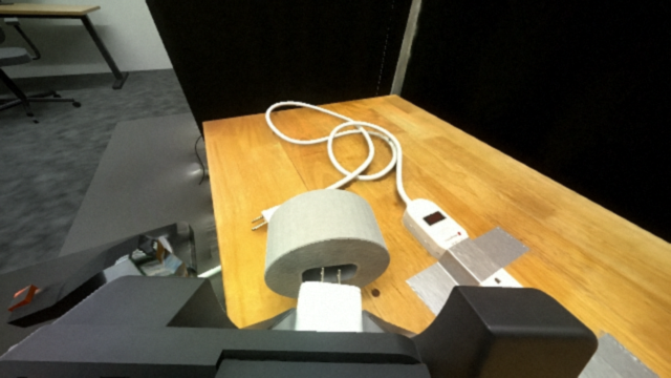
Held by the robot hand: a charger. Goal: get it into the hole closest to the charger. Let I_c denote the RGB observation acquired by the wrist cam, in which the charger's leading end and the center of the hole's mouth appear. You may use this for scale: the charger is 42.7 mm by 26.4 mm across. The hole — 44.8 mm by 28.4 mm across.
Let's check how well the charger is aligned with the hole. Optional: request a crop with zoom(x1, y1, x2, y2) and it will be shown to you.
zoom(260, 210, 400, 350)
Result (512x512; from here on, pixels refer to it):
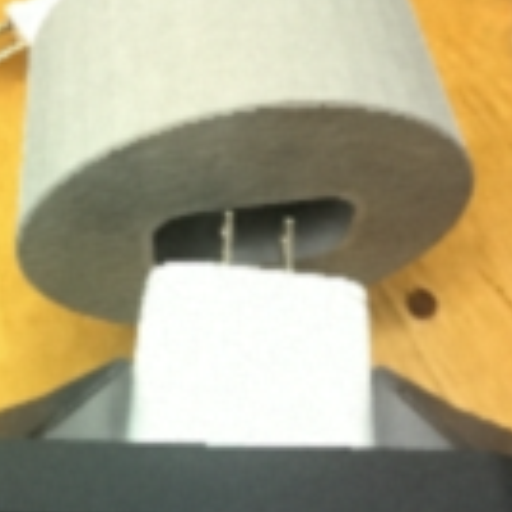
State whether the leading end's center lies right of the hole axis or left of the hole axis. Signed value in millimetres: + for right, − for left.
1.2
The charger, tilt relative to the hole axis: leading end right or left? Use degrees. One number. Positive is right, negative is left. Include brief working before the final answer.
Leading end at (257, 216)
30 mm back along its center line: (250, 374)
If it were straight, that would be at (281, 372)
The difference has a component of 30.6 px left
At about 5.47 px/mm, that's 30.6 / 5.47 = 5.6 mm
Its tail end leans asin(5.6 / 30) = 11° that way, so its leading end points right
So: 11
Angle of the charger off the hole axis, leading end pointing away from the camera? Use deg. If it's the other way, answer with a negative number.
0
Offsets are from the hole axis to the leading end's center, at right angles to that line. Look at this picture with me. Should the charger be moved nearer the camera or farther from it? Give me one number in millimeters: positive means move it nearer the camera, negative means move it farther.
-12.1 mm
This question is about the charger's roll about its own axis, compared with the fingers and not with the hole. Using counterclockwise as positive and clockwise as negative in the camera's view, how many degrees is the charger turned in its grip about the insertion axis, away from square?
-11°
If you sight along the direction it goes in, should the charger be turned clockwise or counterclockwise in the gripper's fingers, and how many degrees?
Counterclockwise, 11 degrees
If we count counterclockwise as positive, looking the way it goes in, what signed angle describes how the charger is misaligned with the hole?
-8°
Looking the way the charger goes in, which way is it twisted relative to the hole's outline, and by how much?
Clockwise, 8°
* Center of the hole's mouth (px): (254, 236)
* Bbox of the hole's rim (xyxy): [153, 198, 353, 271]
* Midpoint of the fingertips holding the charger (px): (244, 382)
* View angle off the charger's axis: 65 degrees
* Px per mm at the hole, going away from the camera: 2.0
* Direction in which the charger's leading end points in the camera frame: [0.02, -0.70, 0.72]
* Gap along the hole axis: 1.3 mm
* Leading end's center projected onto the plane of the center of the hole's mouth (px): (256, 210)
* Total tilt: 11 degrees
